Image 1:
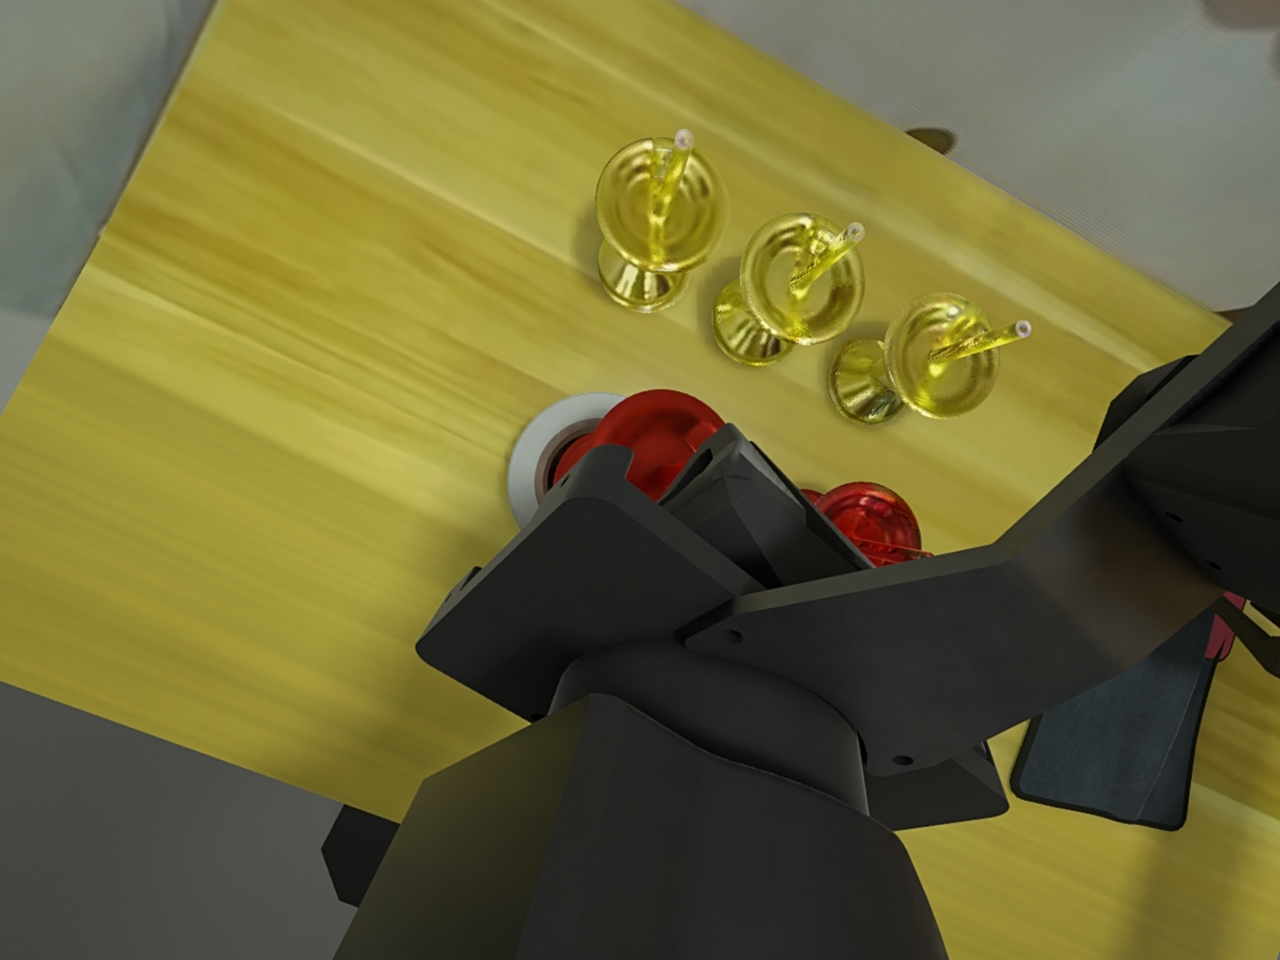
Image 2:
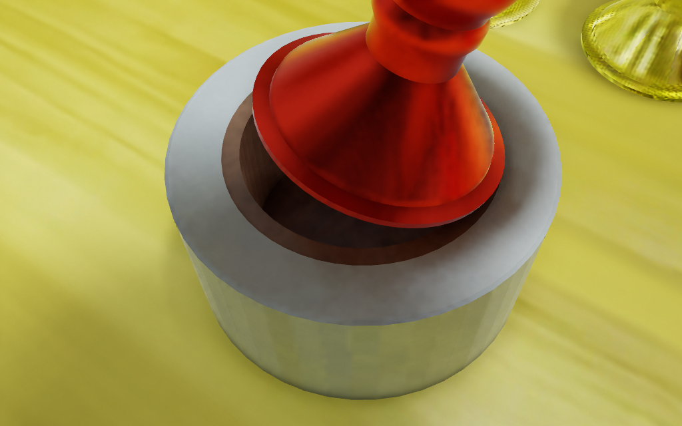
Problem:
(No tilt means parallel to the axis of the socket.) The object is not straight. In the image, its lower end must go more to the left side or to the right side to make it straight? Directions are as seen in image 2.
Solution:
right
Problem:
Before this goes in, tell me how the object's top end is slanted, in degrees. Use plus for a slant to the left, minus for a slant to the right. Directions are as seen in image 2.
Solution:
-16°
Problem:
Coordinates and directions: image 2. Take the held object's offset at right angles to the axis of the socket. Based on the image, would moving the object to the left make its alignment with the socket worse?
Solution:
No
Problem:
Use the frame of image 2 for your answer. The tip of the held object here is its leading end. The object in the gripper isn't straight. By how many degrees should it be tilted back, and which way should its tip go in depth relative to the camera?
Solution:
3°, tip away from the camera
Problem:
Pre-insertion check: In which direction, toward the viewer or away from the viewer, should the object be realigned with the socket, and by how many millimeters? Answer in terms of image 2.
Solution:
Away from the viewer, 3.6 mm
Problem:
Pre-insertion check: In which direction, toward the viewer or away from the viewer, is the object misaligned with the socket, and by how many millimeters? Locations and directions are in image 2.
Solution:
Toward the viewer, 3.6 mm
